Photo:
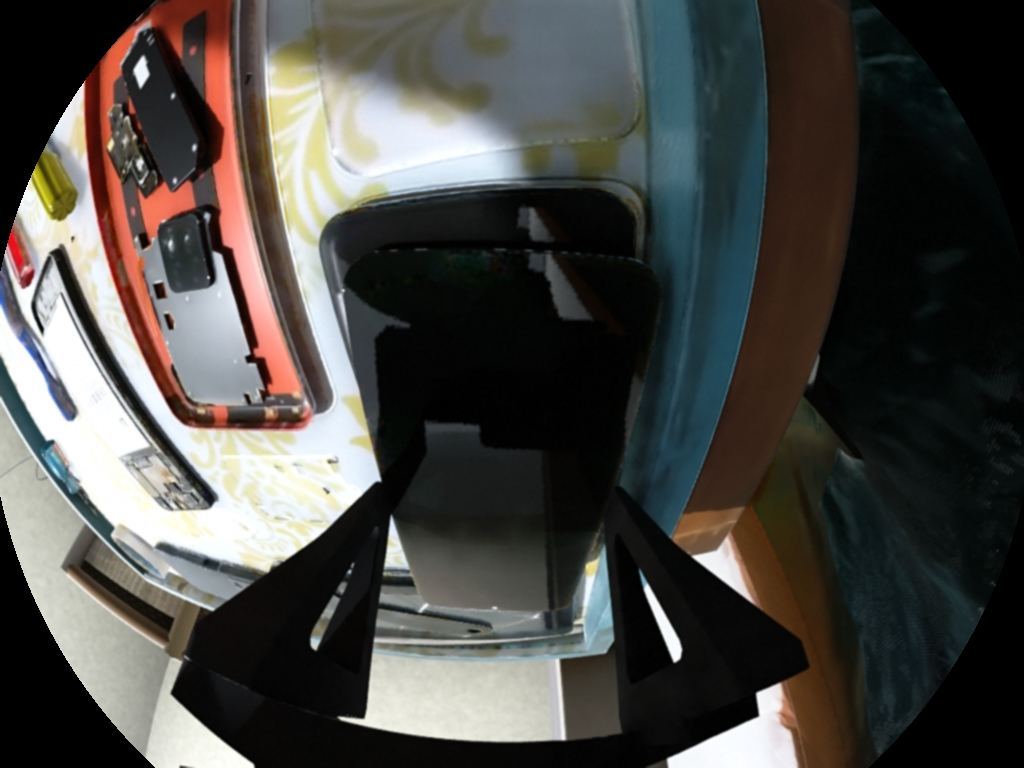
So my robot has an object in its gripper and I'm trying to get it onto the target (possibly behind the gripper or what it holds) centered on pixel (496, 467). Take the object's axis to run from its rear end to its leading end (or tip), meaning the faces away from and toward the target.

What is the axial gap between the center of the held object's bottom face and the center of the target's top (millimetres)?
8.6 mm
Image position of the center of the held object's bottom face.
[497, 509]
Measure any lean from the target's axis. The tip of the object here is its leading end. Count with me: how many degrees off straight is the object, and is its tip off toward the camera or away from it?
4 degrees, away from the camera.
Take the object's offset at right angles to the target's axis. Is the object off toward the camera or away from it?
away
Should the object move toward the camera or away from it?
toward
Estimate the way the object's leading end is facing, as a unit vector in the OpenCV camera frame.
[0.01, -0.51, 0.86]
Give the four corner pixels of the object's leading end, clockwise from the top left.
[341, 252], [666, 262], [569, 607], [423, 602]
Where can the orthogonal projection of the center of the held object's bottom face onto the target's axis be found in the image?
[496, 487]
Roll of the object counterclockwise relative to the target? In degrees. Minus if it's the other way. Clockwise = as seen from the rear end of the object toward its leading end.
-5
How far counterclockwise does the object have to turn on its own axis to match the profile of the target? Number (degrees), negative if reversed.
5
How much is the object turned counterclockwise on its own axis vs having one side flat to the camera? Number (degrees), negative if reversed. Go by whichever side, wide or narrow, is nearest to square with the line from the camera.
1
